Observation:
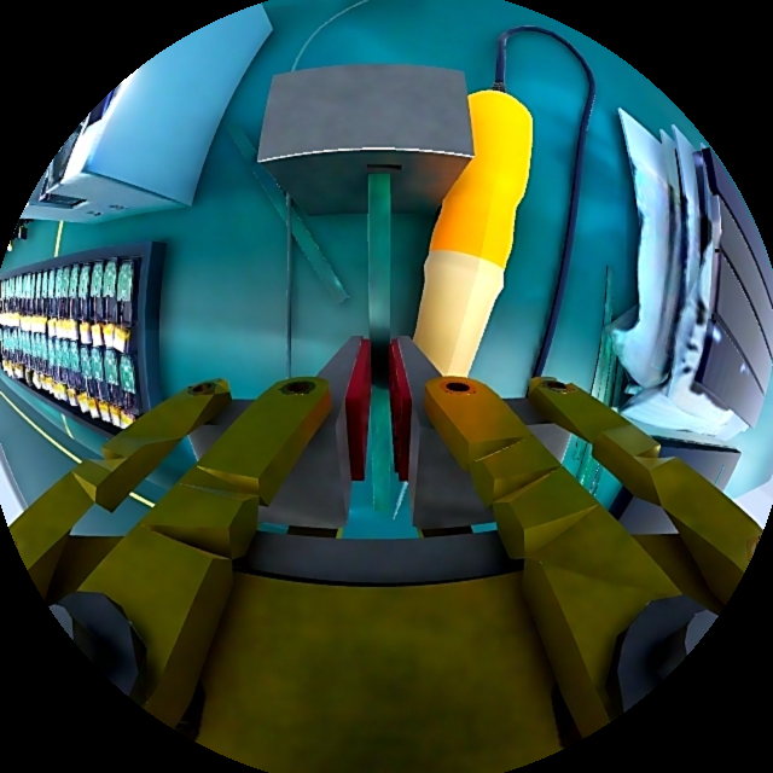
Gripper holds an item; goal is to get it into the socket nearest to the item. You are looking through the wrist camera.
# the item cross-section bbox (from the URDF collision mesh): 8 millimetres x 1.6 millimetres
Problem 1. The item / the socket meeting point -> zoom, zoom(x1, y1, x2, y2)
zoom(330, 140, 460, 270)
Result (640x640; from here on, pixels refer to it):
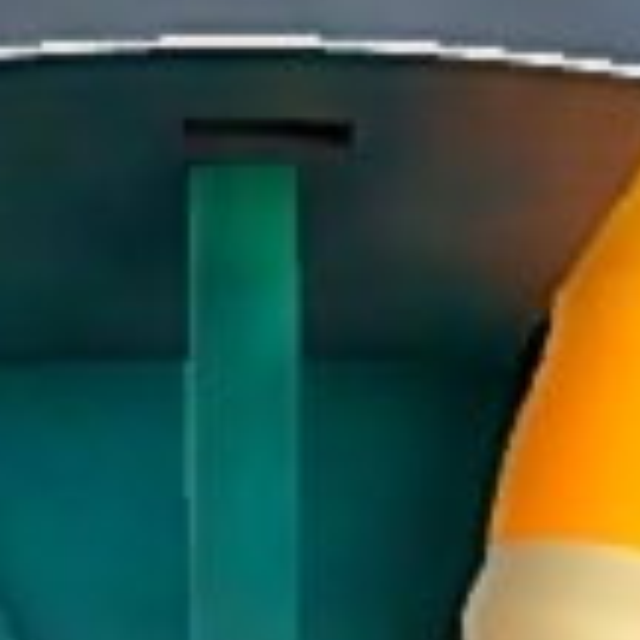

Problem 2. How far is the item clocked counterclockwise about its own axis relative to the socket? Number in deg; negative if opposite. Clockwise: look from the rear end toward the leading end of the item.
1.2

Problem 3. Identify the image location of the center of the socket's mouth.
[268, 140]

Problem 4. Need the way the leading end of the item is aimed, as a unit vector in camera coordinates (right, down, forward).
[0.00, -0.93, -0.36]

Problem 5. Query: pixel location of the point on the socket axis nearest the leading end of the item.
[268, 146]

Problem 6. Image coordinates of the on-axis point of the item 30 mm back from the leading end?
[243, 526]

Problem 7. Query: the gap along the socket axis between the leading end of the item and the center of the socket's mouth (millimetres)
0.6 mm

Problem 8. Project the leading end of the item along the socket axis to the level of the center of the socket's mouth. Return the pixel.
[243, 159]

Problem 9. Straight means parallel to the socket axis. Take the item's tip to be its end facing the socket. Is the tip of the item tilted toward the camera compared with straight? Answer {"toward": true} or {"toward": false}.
{"toward": true}

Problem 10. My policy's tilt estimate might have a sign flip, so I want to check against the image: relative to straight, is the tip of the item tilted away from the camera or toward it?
The tip is tilted toward the camera.

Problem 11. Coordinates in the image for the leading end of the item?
[243, 165]

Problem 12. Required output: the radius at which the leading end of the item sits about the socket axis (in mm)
4.1 mm
